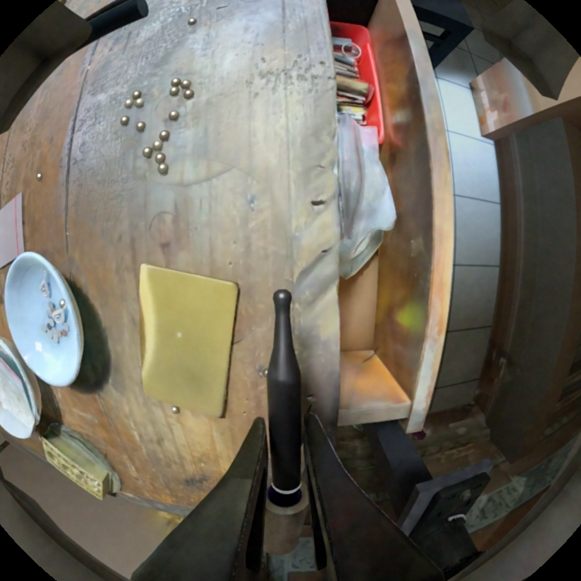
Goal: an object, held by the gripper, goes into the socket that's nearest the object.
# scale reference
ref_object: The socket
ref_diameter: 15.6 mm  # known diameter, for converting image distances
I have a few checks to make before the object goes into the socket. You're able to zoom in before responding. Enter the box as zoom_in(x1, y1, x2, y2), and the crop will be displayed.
zoom_in(200, 390, 360, 550)
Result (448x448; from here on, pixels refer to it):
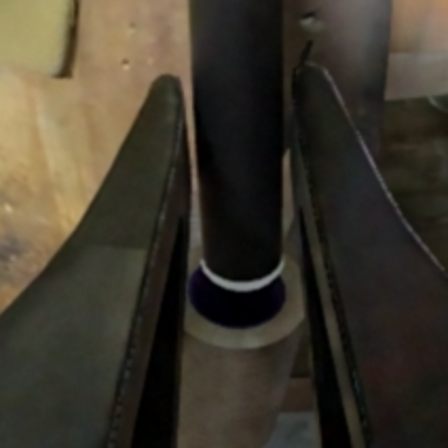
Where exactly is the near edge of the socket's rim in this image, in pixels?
[232, 325]
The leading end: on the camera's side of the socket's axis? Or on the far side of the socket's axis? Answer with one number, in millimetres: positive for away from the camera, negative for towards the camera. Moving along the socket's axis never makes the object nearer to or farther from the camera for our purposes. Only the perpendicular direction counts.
-3.0
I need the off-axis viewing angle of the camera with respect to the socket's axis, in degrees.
34 degrees
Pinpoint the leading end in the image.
[242, 269]
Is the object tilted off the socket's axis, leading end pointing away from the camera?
No
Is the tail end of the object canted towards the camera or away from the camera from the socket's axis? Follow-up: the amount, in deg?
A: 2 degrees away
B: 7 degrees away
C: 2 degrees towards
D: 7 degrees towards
B
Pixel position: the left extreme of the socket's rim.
[192, 284]
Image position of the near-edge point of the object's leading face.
[238, 295]
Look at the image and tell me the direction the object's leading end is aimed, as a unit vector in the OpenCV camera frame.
[0.01, 1.00, 0.06]
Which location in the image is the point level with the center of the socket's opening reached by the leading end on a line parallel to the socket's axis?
[238, 304]
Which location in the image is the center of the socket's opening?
[237, 290]
